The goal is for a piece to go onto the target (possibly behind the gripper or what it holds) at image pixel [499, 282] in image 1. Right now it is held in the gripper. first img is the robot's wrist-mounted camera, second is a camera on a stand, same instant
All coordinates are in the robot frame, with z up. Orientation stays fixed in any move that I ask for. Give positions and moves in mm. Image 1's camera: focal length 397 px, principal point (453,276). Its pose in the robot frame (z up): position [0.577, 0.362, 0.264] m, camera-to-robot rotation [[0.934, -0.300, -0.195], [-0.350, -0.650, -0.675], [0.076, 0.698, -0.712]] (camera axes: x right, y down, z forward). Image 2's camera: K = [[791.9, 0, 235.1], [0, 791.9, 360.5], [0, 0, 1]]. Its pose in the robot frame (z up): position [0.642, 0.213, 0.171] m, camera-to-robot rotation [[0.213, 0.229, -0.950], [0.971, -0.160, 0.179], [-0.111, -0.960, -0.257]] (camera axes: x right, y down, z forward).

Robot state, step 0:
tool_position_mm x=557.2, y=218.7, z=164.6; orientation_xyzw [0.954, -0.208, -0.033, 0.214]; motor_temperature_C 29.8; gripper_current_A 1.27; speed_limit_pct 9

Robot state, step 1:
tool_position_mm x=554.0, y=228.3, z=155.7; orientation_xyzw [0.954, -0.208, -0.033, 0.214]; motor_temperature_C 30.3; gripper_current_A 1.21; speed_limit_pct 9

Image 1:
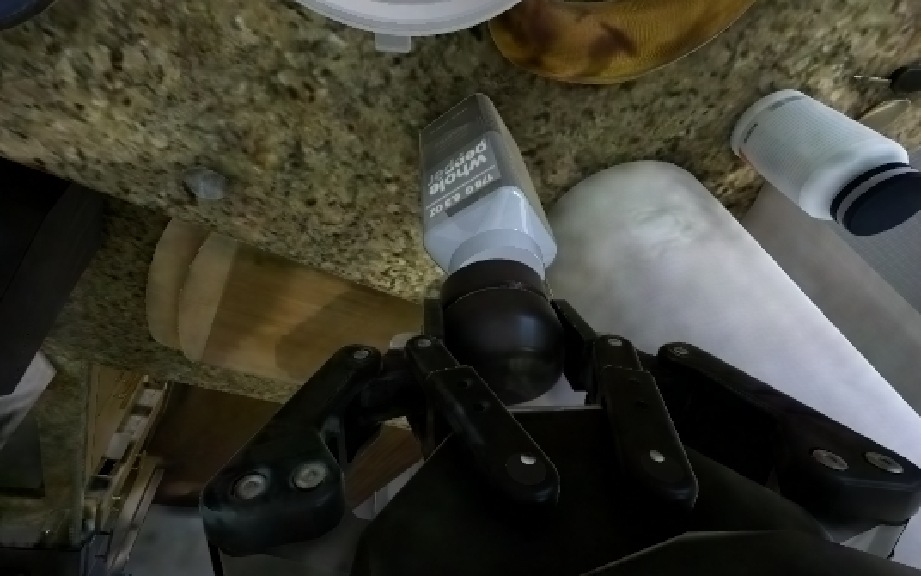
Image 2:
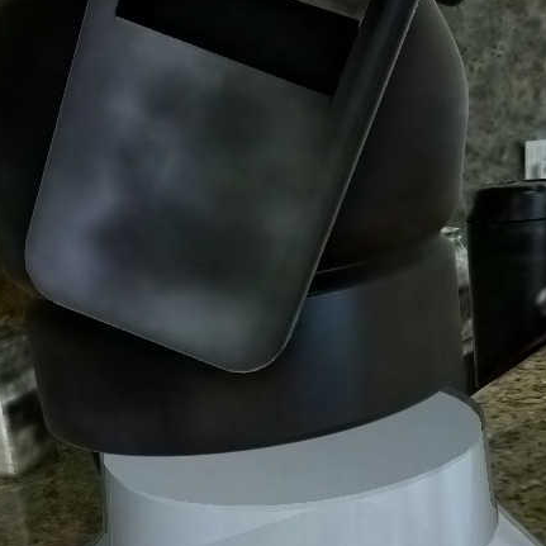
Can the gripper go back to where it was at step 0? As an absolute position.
x=557.2, y=218.7, z=164.6
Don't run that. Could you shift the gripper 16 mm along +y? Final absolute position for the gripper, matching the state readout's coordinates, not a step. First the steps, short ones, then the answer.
Now at x=554.0, y=228.3, z=155.7
Move by x=0.0, y=16.0, z=0.0
x: 554.0 + 0.0 = 554.0
y: 228.3 + 16.0 = 244.3
z: 155.7 + 0.0 = 155.7
Final answer: x=554.0, y=244.3, z=155.7
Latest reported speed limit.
9%
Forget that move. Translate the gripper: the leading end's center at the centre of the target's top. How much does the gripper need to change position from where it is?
x=5.1, y=2.5, z=-3.6
